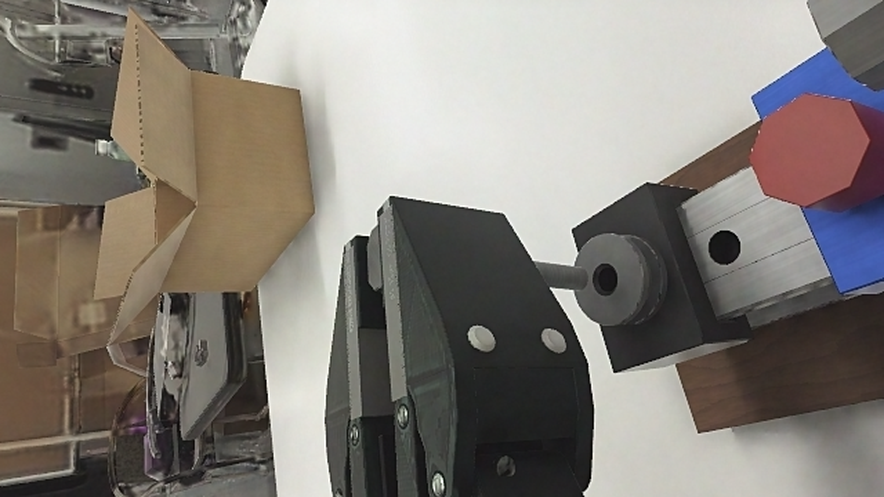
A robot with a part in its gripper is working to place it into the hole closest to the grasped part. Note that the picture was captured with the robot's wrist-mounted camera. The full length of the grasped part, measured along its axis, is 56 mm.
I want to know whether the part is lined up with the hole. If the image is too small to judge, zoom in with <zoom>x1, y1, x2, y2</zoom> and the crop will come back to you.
<zoom>490, 210, 630, 350</zoom>
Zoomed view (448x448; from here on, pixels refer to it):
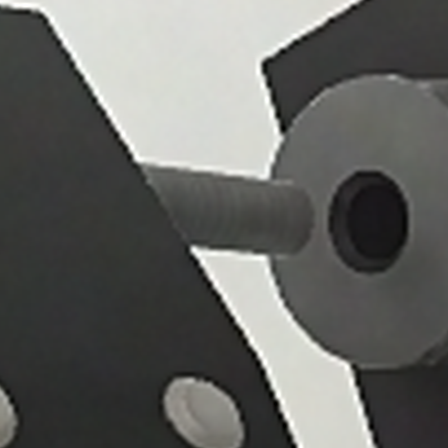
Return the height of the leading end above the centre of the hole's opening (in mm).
9
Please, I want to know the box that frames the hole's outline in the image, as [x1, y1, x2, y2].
[334, 177, 403, 266]
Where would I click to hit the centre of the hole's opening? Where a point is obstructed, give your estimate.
(368, 222)
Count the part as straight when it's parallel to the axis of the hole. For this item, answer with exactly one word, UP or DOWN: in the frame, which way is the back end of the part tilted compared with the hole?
UP
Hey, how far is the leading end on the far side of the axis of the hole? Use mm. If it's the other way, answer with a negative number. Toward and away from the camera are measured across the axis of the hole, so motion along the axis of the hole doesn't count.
0
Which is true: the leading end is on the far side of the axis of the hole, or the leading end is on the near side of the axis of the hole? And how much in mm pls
0 mm
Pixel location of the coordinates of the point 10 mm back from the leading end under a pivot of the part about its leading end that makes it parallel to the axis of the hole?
(201, 220)
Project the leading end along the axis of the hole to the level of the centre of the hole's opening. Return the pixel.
(371, 221)
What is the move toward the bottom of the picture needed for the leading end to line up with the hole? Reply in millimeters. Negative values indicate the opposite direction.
0
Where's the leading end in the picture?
(295, 220)
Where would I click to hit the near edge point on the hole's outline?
(403, 222)
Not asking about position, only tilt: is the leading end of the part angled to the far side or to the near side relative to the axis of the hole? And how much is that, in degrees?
4 degrees to the near side
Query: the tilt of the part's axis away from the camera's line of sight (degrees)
48
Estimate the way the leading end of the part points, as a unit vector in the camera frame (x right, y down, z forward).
[0.87, 0.12, 0.48]
